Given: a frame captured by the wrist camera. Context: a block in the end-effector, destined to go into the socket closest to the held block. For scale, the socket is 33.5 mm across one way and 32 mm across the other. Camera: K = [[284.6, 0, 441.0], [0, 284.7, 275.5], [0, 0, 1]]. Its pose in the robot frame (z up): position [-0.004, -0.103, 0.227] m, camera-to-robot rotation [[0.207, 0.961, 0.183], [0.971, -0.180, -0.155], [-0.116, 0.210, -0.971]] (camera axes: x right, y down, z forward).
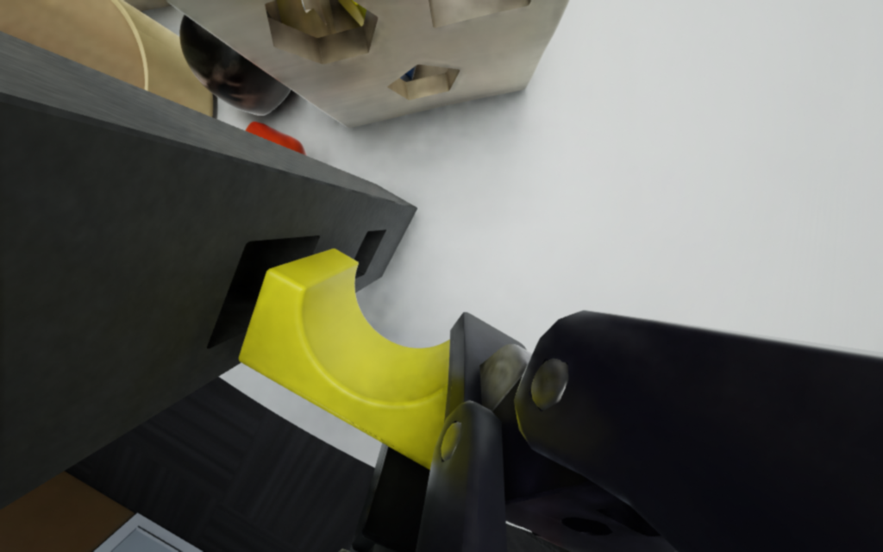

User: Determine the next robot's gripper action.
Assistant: Roll the block 5.2° clockwise, as seen from its back end. Then push it straight in.

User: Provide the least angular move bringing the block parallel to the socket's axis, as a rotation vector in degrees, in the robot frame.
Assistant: [0, 0, -1]

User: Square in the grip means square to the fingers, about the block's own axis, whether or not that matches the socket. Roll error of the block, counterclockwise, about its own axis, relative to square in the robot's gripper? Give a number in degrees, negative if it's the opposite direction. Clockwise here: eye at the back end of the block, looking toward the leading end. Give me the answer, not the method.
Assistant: -1.0

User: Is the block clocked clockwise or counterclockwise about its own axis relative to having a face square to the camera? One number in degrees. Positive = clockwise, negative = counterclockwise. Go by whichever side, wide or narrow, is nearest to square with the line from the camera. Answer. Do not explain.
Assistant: -35.4

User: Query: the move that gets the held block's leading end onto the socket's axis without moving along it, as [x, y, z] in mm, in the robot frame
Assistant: [-0.4, 0.3, 0.2]
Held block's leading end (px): [290, 297]
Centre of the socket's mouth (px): [271, 285]
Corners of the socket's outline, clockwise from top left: [247, 241], [322, 235], [287, 312], [202, 353]
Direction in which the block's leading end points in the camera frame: [-0.87, -0.49, 0.01]
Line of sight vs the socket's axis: 64.8°

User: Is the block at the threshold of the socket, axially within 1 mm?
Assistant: No
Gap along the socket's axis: 6.4 mm
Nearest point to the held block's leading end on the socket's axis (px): [290, 296]
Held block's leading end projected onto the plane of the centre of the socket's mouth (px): [271, 286]
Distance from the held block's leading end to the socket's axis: 0.5 mm
